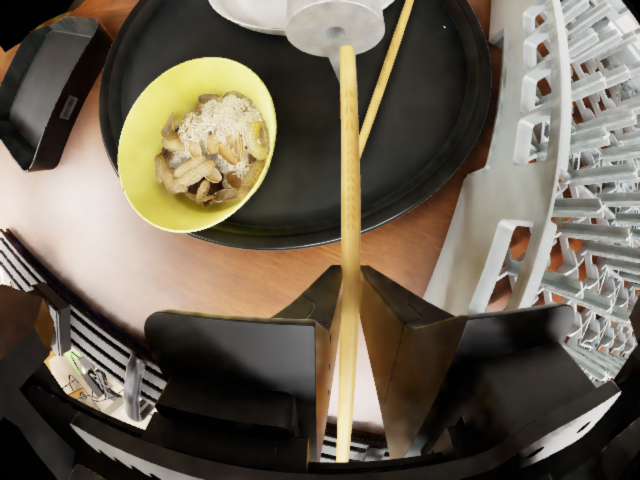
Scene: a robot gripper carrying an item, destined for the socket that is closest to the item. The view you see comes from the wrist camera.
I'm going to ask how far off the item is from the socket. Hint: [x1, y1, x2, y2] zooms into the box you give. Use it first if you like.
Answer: [290, 0, 390, 100]
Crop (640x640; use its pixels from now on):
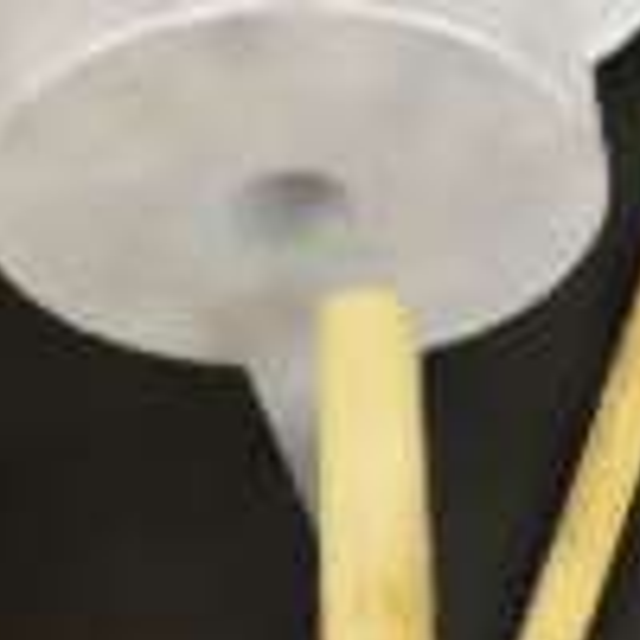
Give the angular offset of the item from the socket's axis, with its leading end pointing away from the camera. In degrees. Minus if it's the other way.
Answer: 6
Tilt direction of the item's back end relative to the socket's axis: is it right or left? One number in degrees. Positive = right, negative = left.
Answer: -1
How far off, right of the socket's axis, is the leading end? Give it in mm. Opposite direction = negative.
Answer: 5.1
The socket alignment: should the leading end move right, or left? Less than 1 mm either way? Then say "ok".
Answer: Left
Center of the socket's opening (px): (290, 210)
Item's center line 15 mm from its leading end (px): (370, 458)
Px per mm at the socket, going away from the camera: 7.4
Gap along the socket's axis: 10.4 mm
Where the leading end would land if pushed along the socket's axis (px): (356, 208)
